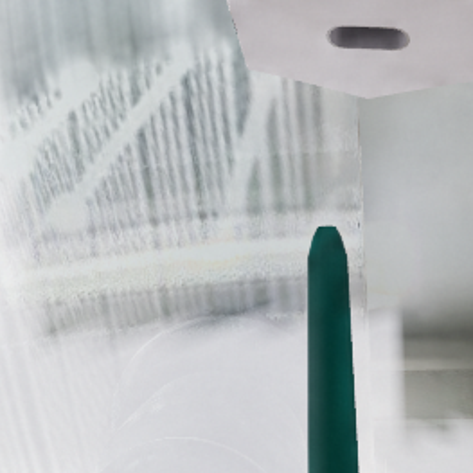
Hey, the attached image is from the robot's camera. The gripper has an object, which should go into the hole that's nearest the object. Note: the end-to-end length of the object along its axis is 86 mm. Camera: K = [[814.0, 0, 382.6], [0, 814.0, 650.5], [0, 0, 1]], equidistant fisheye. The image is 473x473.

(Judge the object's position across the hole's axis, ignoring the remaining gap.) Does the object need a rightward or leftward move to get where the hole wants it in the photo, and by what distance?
Rightward, 2.6 mm

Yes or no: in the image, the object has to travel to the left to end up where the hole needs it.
No

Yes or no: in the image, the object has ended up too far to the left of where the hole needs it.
Yes

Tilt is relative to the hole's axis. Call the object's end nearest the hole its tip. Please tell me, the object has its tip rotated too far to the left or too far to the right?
Too far to the left.

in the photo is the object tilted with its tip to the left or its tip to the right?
left

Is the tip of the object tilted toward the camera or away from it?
toward

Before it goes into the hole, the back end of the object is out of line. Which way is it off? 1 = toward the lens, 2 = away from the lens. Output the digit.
2

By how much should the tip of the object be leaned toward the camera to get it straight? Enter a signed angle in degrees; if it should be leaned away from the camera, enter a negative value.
-6.3°

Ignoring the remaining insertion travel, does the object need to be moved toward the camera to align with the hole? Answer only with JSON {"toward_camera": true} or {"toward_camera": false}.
{"toward_camera": true}

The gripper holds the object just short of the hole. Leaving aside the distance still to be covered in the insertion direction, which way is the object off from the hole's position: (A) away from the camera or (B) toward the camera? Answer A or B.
A
